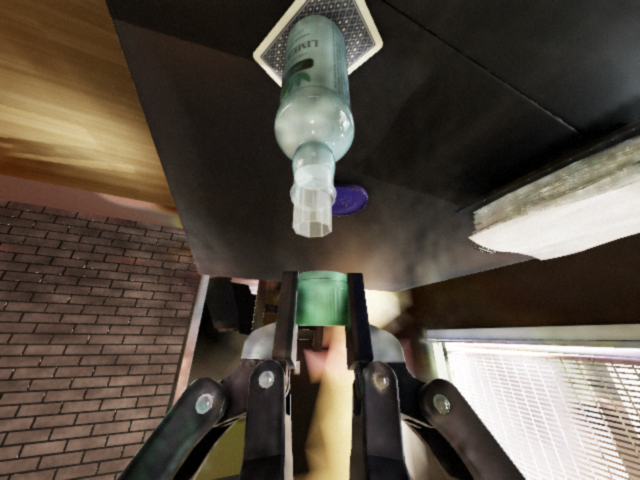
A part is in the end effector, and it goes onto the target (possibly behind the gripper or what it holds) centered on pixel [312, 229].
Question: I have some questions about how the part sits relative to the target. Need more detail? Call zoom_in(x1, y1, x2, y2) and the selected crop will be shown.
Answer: zoom_in(250, 180, 420, 350)
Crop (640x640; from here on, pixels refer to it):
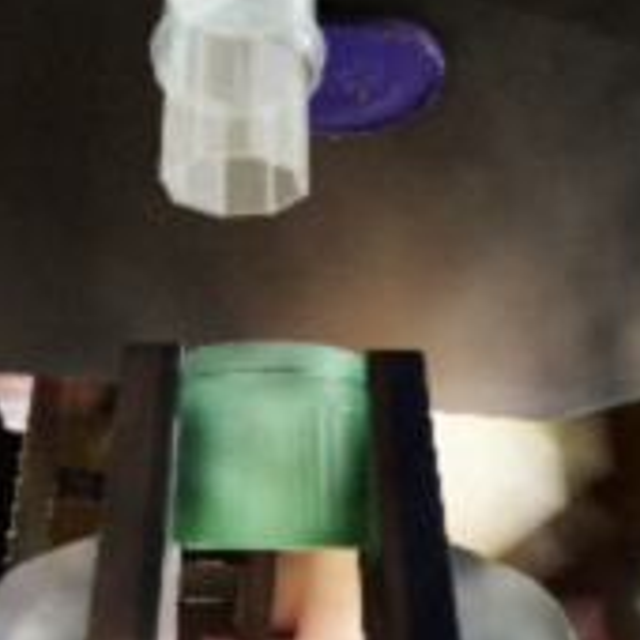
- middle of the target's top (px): [236, 186]
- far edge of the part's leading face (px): [269, 383]
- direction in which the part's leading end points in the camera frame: [0.01, -0.92, 0.39]
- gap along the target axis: 23 mm
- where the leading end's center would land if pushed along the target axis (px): [271, 207]
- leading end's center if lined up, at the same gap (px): [233, 351]

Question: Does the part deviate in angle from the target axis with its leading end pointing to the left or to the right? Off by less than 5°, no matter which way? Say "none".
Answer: none

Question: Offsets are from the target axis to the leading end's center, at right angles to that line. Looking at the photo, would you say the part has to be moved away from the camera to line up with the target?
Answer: No

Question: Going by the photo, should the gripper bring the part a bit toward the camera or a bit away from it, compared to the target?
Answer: A bit toward the camera, 7 mm.

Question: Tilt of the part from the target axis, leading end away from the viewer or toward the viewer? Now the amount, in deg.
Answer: 1° toward
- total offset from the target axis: 8 mm
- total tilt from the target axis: 1°
